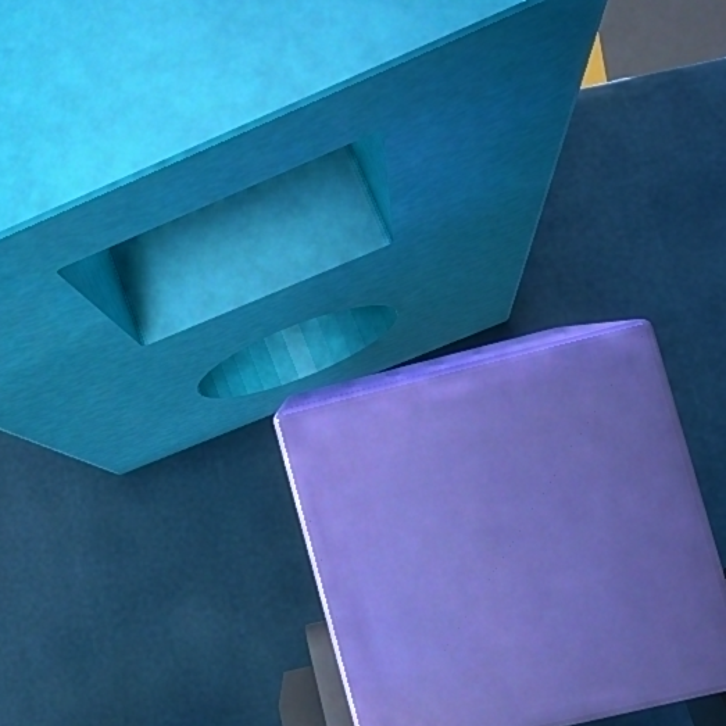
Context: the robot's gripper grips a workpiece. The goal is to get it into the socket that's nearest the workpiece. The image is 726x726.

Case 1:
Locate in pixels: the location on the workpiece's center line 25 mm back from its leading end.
(477, 516)

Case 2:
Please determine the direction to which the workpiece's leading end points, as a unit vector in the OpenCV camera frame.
[-0.26, -0.96, -0.01]

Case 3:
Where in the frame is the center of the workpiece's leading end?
(435, 361)

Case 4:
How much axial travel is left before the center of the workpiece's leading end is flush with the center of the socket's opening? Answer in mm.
29.9 mm

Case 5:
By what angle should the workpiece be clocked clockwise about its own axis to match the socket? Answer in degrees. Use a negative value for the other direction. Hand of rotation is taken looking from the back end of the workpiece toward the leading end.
-1

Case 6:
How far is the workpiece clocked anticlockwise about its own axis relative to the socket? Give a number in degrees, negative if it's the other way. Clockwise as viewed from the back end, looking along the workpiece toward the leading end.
-1

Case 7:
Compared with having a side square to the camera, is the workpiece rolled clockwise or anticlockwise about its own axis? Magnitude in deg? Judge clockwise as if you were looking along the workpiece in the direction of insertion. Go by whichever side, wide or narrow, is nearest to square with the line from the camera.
clockwise, 6°

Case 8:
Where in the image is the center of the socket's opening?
(244, 255)

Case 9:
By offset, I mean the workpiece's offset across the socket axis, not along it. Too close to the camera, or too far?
Too close.

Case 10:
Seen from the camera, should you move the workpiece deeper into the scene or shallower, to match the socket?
Deeper

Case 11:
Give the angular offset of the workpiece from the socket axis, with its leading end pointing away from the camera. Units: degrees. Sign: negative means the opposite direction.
-14

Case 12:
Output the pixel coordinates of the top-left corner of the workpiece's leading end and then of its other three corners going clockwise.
(283, 397), (561, 322), (650, 311), (270, 413)

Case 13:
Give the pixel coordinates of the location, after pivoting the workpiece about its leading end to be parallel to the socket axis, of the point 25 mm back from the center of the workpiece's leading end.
(500, 512)

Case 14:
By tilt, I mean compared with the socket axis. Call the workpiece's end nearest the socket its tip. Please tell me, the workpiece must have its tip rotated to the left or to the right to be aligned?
To the left.

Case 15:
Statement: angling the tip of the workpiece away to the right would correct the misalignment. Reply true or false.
false
